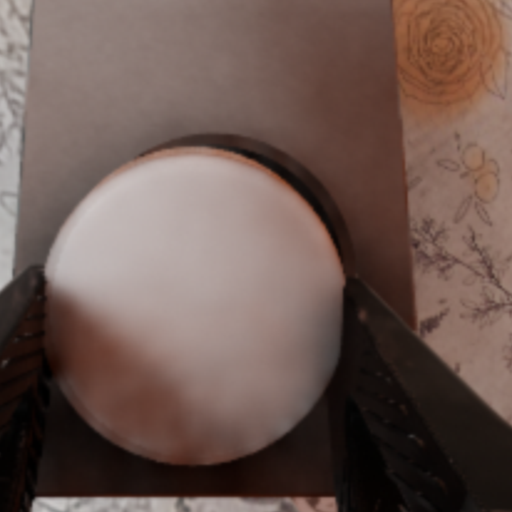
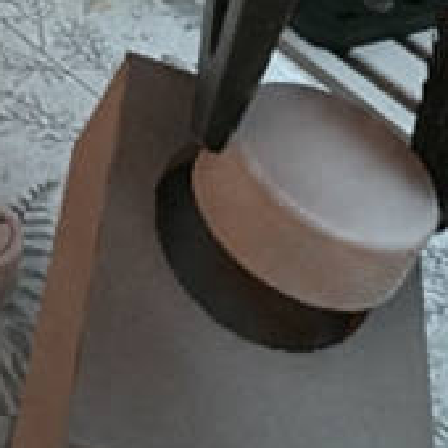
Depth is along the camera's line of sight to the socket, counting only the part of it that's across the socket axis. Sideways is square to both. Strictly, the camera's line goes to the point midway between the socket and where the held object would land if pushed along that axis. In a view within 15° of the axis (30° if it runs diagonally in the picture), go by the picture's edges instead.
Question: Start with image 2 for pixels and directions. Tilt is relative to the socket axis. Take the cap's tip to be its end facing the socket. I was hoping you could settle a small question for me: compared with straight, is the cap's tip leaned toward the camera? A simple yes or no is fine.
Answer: Yes
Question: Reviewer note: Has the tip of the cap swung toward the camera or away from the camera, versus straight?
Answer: The tip has swung 11° toward the camera.
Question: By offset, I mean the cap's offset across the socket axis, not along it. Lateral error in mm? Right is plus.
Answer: 1.7 mm
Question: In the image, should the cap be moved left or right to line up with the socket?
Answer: Left
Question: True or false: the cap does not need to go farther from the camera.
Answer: True
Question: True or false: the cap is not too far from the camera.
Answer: False
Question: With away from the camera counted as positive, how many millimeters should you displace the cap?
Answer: -3.8 mm
